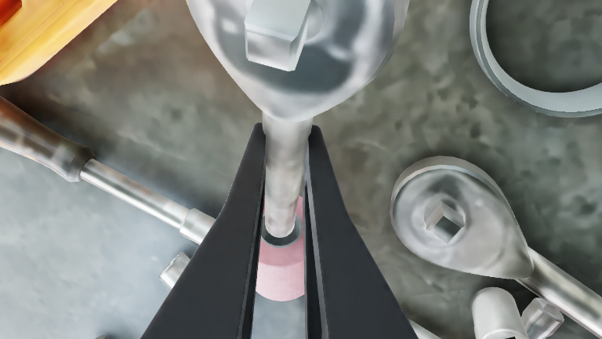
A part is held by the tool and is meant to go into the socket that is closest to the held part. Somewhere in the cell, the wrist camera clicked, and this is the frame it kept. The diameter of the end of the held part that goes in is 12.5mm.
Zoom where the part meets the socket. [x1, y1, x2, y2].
[230, 160, 340, 270]
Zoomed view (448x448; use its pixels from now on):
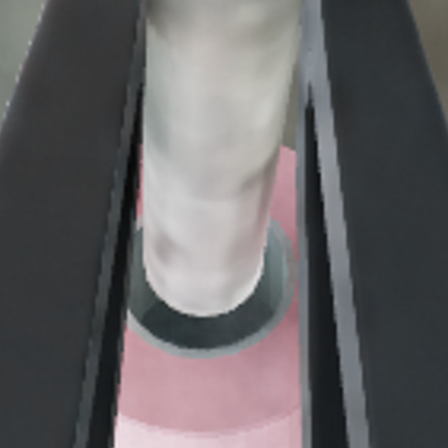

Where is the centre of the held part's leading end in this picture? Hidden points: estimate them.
(203, 263)

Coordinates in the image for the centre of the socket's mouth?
(204, 273)

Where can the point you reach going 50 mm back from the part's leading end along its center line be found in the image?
(218, 64)

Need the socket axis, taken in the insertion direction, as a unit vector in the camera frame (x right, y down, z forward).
[0.00, 0.58, 0.81]

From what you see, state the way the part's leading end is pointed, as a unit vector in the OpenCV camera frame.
[-0.07, 0.43, 0.90]

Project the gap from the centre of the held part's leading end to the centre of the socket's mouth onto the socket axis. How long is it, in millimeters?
2.7 mm

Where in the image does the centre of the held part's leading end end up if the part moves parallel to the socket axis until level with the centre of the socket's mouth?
(204, 275)

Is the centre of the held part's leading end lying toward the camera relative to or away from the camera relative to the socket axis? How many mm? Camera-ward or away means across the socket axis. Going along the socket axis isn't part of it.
toward, 0.3 mm

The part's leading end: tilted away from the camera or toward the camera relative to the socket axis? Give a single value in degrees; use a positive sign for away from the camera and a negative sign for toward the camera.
+10

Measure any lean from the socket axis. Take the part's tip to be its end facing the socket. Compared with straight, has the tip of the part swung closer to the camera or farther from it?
farther
